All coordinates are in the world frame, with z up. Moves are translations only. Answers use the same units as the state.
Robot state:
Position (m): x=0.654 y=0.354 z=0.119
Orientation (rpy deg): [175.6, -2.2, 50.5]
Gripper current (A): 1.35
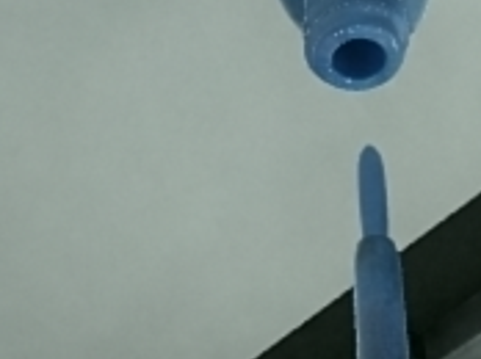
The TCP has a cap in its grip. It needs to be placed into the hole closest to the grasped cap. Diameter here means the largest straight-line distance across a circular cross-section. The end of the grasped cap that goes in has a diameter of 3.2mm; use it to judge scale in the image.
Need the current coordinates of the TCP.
x=0.654 y=0.354 z=0.119
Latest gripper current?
1.35 A
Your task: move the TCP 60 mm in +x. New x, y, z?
x=0.714 y=0.354 z=0.119
